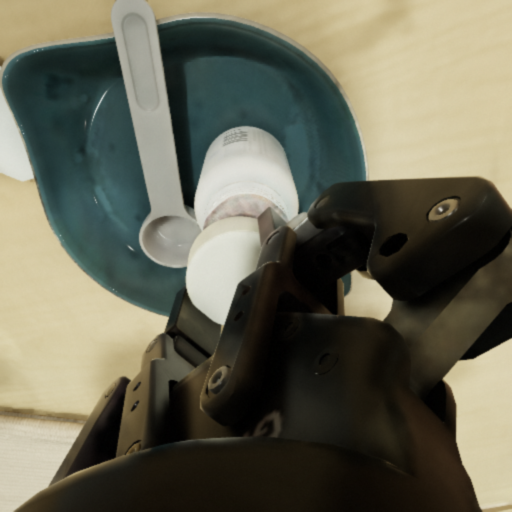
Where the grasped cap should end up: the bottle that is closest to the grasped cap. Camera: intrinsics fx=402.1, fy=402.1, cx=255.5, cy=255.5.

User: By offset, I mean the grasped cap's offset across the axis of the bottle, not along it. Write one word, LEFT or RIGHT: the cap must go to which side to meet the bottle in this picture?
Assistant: RIGHT

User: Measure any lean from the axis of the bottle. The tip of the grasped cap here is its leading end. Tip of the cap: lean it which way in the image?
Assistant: Right

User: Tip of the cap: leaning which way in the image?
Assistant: Left

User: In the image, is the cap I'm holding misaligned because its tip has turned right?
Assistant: No

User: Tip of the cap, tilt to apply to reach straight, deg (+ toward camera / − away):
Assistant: 7°

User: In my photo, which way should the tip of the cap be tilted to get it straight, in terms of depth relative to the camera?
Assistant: Toward the camera

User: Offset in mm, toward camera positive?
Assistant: -12 mm
